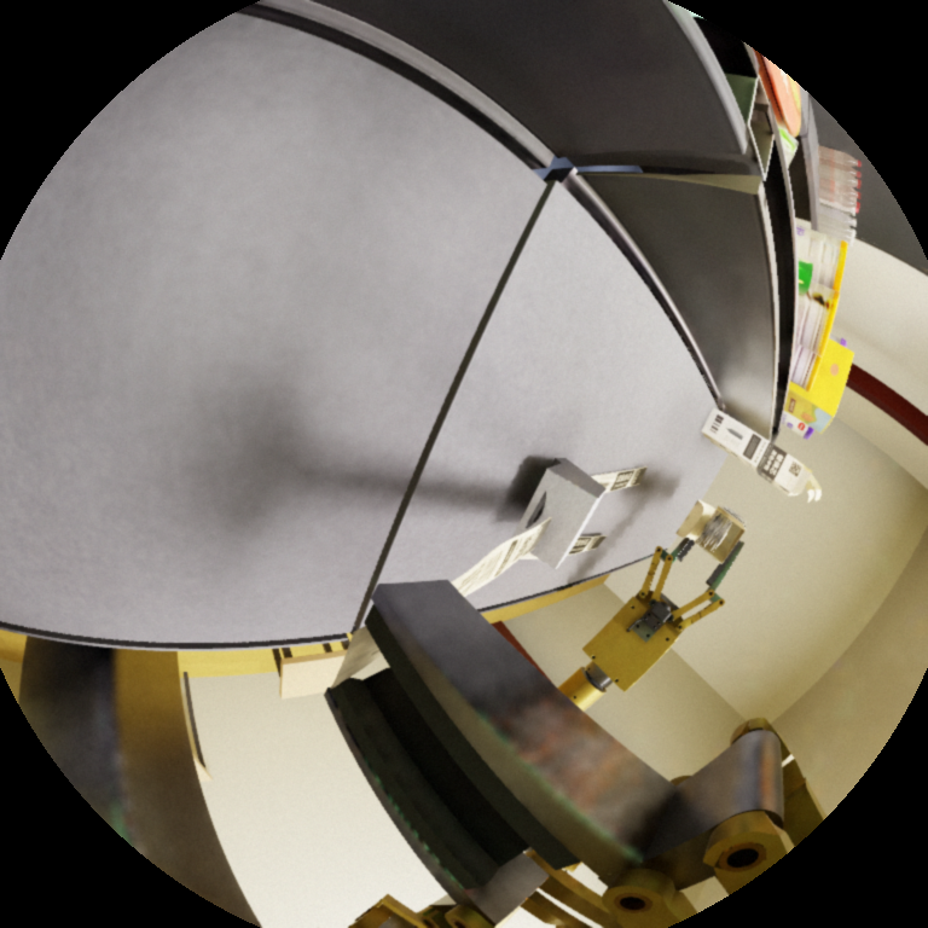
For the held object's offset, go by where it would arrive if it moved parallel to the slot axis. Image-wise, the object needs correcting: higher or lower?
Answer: Higher
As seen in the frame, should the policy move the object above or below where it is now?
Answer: Above
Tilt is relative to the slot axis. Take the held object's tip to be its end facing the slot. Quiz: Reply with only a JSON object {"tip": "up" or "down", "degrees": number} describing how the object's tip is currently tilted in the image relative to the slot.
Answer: {"tip": "down", "degrees": 5}
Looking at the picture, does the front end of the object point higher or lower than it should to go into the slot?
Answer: lower
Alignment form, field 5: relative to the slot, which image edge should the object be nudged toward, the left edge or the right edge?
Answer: Left edge
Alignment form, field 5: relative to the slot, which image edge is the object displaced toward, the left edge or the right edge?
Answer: Right edge
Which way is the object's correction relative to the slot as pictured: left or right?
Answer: Left
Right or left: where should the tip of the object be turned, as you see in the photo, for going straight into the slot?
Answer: right
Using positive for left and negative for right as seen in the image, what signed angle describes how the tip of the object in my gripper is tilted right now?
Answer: 3°
